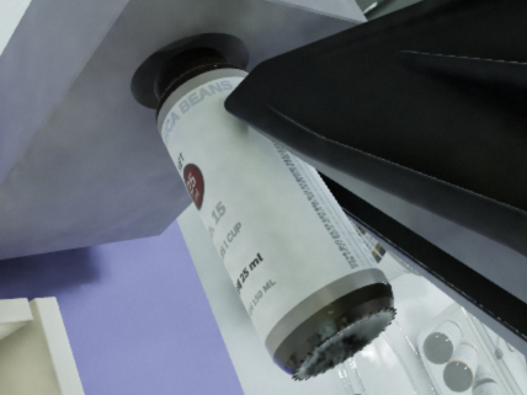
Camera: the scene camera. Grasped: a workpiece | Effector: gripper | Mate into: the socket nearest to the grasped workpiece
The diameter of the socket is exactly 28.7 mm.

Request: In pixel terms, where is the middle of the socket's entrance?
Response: (192, 73)
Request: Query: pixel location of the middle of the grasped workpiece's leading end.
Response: (192, 77)
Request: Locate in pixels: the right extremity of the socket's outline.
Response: (248, 50)
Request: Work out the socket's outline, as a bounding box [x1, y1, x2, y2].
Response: [130, 32, 249, 110]
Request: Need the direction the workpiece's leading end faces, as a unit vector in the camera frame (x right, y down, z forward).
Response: [-0.51, -0.69, 0.51]
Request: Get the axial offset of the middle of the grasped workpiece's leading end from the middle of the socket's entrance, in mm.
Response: 2.1 mm
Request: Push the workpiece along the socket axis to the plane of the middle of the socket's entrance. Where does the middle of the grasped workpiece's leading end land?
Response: (189, 70)
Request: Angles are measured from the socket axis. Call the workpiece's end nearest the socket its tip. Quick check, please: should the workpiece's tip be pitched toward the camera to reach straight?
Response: Yes
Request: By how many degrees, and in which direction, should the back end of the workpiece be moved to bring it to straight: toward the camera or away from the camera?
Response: 10°, away from the camera
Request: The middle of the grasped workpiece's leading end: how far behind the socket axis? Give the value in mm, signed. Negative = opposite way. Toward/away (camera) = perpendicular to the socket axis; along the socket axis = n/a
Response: -1.6
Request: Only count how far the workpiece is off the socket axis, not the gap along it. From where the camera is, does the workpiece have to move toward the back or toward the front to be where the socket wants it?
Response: back
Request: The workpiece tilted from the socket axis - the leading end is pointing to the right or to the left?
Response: left
